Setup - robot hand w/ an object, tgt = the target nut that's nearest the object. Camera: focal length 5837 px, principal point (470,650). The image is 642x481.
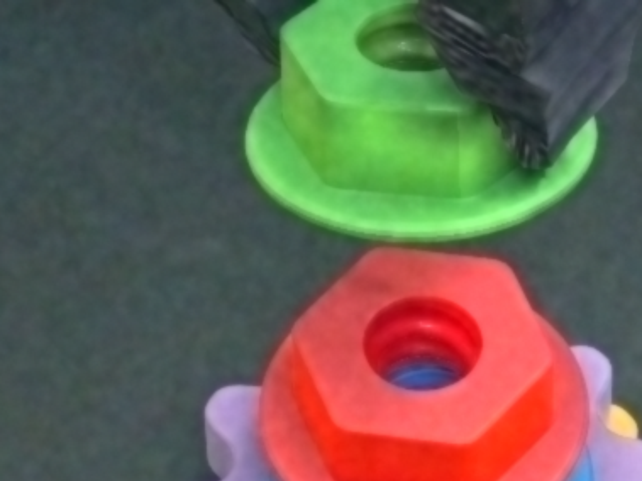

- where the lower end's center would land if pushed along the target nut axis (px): (421,338)
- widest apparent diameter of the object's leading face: 351 px
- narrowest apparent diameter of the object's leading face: 196 px
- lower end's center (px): (421,148)
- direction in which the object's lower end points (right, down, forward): [0.02, 0.78, 0.63]
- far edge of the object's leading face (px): (422,51)
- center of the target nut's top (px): (423,341)
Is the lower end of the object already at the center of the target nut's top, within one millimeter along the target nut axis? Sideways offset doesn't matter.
no
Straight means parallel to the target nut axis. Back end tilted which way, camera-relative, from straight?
Away from the camera.
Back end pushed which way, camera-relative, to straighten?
Toward the camera.
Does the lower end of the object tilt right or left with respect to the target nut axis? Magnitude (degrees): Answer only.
right, 1°
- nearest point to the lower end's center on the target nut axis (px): (423,151)
